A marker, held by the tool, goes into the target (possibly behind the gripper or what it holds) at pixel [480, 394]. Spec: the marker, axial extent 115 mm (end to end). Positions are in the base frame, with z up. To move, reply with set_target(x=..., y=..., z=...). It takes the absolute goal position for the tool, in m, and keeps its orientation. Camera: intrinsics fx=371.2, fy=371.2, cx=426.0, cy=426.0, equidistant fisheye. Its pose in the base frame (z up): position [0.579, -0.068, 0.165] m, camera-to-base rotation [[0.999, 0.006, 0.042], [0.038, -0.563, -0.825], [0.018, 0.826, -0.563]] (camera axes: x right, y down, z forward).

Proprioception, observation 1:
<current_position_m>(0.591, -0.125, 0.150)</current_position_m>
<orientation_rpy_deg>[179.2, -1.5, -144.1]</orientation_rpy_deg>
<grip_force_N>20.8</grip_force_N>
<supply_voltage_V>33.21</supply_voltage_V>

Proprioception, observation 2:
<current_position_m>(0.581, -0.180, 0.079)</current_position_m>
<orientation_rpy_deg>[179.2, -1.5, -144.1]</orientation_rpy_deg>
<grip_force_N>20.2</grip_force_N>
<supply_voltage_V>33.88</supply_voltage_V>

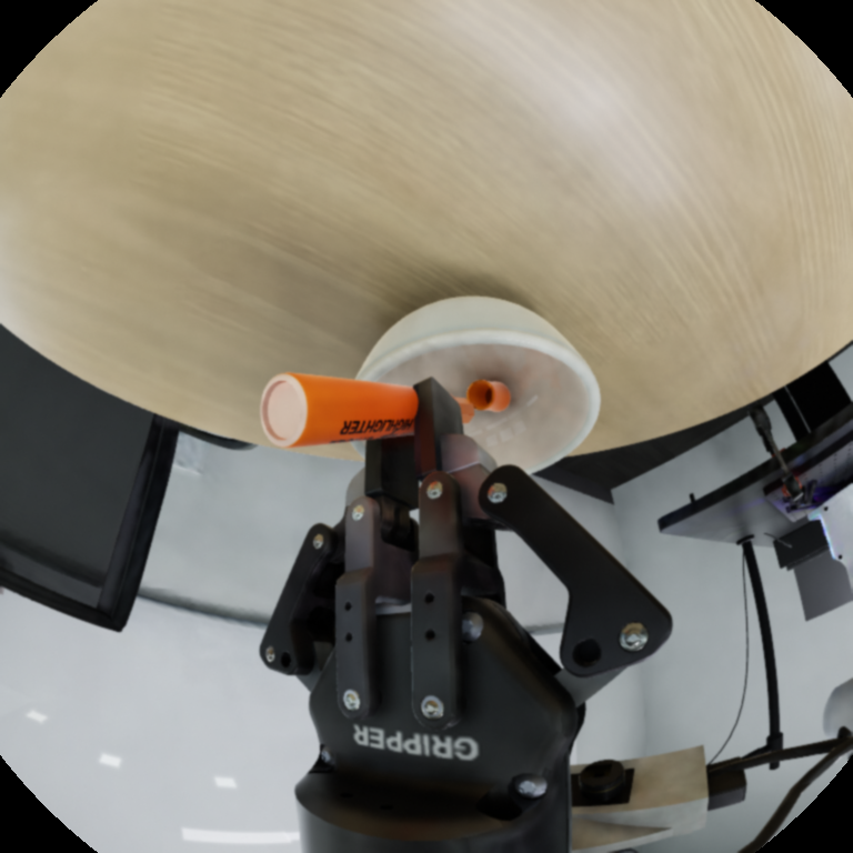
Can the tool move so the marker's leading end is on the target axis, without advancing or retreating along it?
set_target(x=0.579, y=-0.175, z=0.071)
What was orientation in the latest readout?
[179.2, -1.5, -144.1]
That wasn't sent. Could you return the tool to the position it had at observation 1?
set_target(x=0.591, y=-0.125, z=0.150)
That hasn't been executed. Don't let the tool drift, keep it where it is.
set_target(x=0.581, y=-0.180, z=0.079)
